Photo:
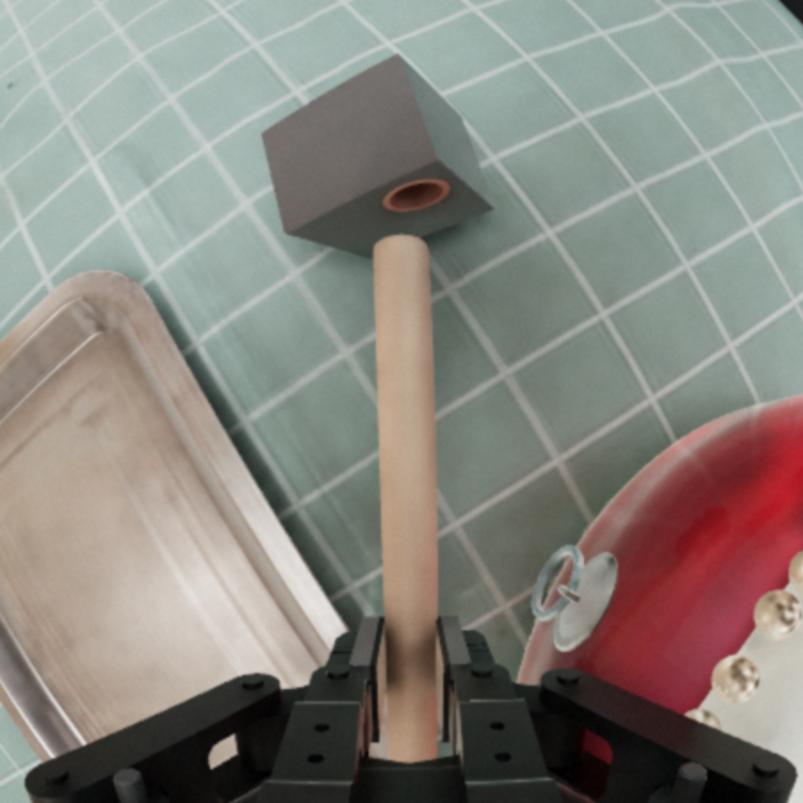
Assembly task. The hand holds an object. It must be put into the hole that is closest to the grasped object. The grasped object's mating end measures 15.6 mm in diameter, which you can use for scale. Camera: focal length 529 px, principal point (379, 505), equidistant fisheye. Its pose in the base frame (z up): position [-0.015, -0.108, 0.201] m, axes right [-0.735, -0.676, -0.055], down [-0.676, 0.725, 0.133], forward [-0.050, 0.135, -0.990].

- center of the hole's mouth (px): (416, 195)
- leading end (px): (400, 241)
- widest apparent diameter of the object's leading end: 51 px
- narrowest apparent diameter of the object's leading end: 18 px
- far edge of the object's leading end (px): (403, 249)
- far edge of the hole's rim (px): (419, 206)
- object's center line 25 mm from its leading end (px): (403, 324)
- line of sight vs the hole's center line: 65 deg
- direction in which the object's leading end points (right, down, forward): [-0.03, -0.99, -0.13]
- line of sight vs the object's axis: 69 deg
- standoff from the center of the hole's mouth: 15.6 mm
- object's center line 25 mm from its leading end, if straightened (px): (422, 321)
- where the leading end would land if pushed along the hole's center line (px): (386, 195)

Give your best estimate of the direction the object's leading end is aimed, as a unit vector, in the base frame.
[0.70, -0.71, 0.00]

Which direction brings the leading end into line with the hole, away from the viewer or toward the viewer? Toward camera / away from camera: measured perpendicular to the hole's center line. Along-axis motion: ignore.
away
